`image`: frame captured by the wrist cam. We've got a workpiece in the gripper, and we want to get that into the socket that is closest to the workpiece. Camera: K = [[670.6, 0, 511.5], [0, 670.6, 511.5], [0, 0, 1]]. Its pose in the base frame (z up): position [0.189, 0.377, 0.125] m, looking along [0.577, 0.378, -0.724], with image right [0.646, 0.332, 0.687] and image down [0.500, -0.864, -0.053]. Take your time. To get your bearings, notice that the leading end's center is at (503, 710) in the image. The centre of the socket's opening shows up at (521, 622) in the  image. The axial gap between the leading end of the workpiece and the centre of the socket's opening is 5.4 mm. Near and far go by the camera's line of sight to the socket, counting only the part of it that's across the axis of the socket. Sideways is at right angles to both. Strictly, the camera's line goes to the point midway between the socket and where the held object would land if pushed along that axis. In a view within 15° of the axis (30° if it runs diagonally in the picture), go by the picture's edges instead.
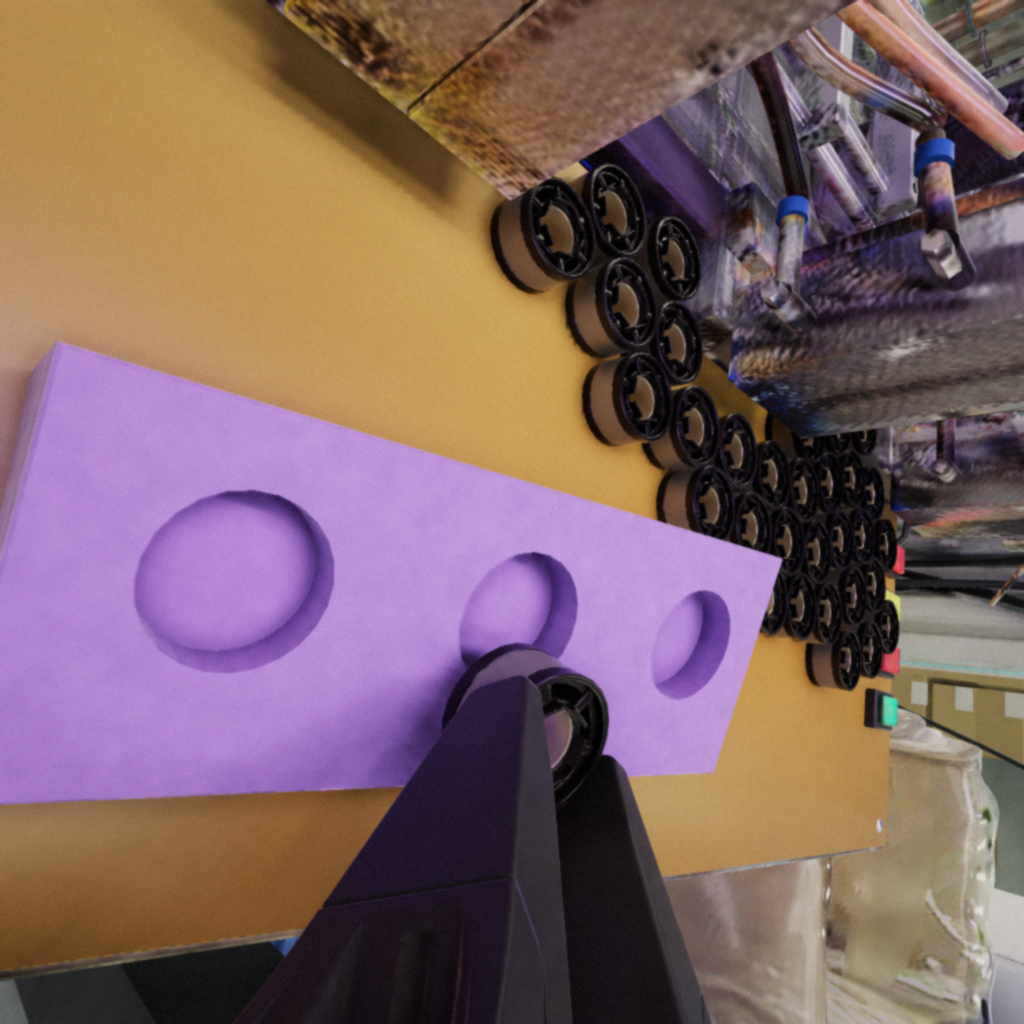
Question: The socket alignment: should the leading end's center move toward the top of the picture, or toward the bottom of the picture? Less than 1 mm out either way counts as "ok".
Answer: up
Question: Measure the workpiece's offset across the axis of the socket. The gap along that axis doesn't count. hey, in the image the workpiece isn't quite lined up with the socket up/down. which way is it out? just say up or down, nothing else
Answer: down
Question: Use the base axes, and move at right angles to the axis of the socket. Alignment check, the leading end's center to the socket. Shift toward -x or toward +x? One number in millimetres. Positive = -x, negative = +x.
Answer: 3
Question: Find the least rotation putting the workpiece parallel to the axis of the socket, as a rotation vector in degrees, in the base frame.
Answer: [1, -1, 0]
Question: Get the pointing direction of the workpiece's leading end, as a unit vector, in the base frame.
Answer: [-0.02, 0.29, -0.96]
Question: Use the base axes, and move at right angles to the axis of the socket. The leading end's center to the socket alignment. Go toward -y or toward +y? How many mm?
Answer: 14 mm +y
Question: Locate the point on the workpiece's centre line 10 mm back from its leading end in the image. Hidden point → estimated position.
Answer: (537, 737)
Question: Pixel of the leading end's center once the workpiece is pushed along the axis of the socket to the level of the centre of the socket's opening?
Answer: (488, 697)
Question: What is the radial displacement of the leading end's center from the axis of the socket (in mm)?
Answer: 15
